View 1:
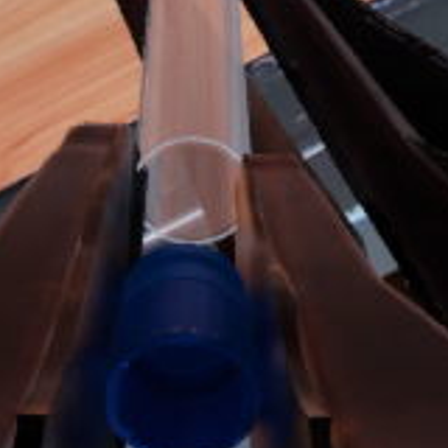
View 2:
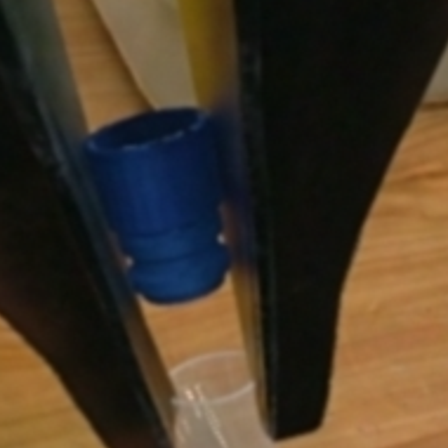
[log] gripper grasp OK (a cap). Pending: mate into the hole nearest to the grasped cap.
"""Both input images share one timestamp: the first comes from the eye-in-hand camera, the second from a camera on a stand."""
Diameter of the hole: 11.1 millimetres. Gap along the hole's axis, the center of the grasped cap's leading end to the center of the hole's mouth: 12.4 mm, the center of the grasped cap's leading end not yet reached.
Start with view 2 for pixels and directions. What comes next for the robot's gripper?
Shift the cap 0.6 mm right and 2.7 mm farther from the camera. Then push it straight in.
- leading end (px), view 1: (184, 285)
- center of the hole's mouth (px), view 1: (192, 192)
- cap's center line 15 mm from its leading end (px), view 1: (182, 387)
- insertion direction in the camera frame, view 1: [0.03, -0.42, 0.91]
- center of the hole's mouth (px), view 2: (211, 377)
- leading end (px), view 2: (184, 286)
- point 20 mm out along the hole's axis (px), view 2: (171, 208)
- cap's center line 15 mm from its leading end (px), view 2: (149, 145)
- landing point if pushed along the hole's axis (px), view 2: (208, 388)
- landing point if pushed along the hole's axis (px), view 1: (185, 215)
